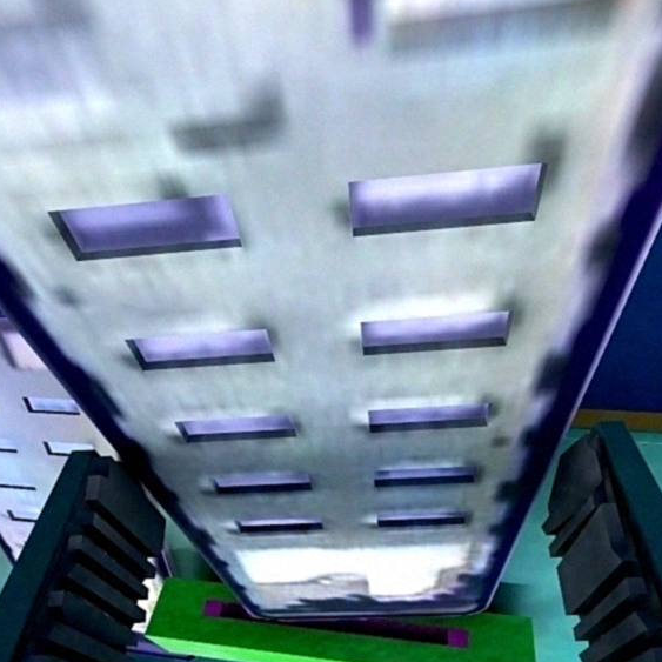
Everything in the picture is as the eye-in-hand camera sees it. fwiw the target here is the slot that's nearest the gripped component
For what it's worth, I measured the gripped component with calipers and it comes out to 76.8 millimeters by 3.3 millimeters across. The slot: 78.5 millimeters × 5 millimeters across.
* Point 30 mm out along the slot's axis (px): [317, 591]

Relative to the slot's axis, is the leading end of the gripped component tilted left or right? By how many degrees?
0°
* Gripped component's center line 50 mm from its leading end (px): [355, 550]
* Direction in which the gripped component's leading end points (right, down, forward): [0.09, 0.60, 0.79]
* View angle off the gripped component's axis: 18°
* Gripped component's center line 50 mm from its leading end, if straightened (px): [355, 551]
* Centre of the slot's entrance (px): [330, 622]

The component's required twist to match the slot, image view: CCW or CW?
CW

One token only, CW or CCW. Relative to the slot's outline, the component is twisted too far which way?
CCW
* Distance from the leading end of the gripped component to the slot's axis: 12.9 mm
